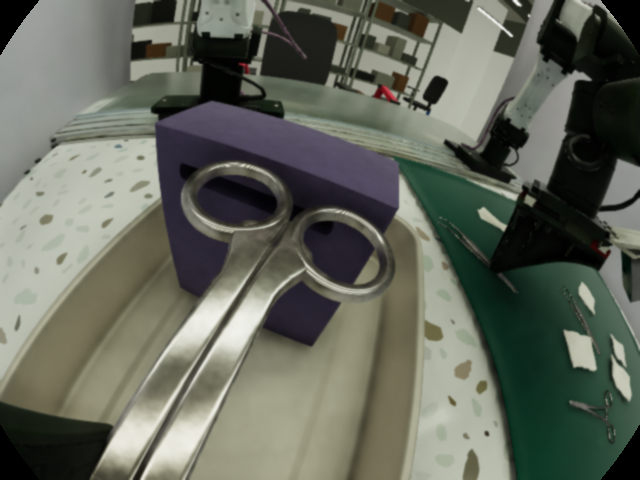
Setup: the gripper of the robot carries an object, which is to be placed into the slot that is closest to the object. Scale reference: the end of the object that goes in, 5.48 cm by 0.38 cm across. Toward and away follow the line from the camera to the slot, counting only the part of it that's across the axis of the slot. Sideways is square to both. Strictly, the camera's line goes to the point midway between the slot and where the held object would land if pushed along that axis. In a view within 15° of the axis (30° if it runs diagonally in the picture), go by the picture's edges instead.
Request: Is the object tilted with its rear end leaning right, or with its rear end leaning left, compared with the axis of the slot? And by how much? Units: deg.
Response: Left, 1°
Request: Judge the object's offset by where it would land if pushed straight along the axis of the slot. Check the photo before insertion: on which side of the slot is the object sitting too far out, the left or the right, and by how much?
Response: The right, 14 mm
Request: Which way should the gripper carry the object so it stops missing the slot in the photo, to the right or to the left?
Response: It should carry it to the left.
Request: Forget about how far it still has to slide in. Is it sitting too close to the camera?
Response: Yes
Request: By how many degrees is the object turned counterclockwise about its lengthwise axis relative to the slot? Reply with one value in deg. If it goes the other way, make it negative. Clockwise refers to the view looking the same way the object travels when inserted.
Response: -5
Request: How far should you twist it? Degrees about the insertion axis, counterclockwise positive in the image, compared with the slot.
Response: +5
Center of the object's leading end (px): [309, 192]
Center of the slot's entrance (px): [247, 195]
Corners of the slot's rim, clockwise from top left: [179, 161], [335, 221], [329, 237], [180, 177]
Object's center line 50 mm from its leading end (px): [202, 360]
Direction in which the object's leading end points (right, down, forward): [0.28, -0.61, 0.74]
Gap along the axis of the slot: 2 mm
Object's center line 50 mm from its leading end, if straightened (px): [210, 364]
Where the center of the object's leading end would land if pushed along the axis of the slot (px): [312, 188]
